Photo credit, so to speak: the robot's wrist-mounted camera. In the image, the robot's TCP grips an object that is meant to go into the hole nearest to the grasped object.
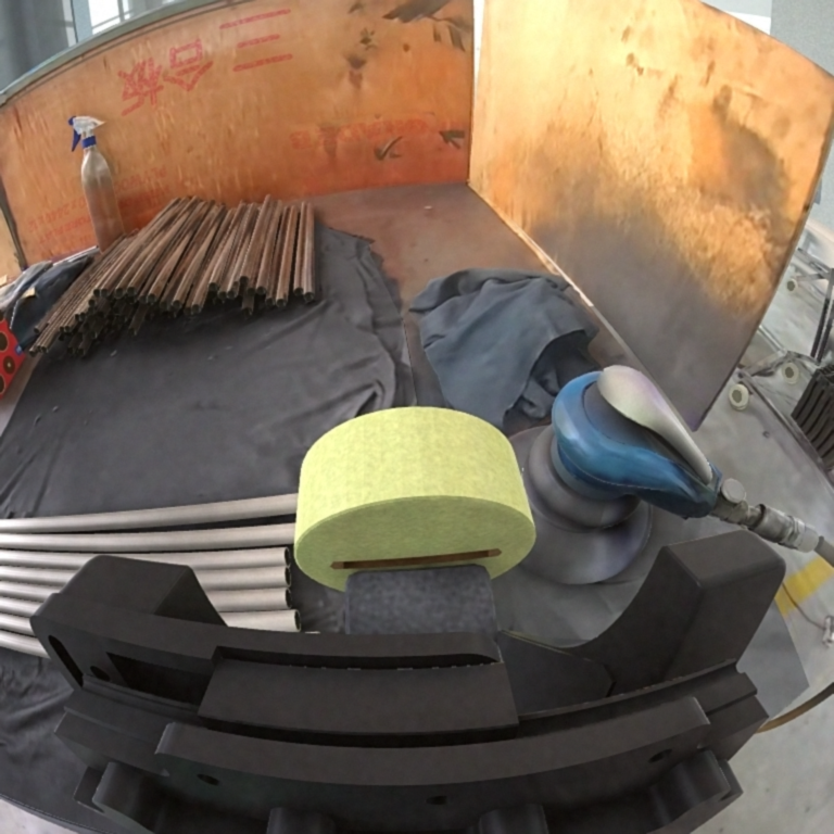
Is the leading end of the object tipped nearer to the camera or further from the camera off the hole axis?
nearer

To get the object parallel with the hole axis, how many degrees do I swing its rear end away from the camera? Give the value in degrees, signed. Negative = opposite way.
-5

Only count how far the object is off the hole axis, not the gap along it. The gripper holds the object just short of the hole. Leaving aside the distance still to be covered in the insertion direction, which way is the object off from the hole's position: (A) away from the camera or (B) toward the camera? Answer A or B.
A

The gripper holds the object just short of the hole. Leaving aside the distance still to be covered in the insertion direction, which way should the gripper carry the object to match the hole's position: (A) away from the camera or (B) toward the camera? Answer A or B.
B

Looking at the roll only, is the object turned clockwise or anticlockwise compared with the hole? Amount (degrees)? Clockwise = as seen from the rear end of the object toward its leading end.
clockwise, 1 degree

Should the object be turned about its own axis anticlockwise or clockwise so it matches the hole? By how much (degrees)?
anticlockwise, 1 degree

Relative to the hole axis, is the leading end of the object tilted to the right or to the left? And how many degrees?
right, 1 degree
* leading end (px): (416,567)
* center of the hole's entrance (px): (416,560)
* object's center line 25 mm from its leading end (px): (421,626)
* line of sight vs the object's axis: 73 degrees
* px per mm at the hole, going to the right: 2.5
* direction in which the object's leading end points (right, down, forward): [-0.07, -0.79, 0.61]
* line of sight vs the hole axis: 67 degrees
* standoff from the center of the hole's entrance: 1 mm
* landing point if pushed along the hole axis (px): (416,566)
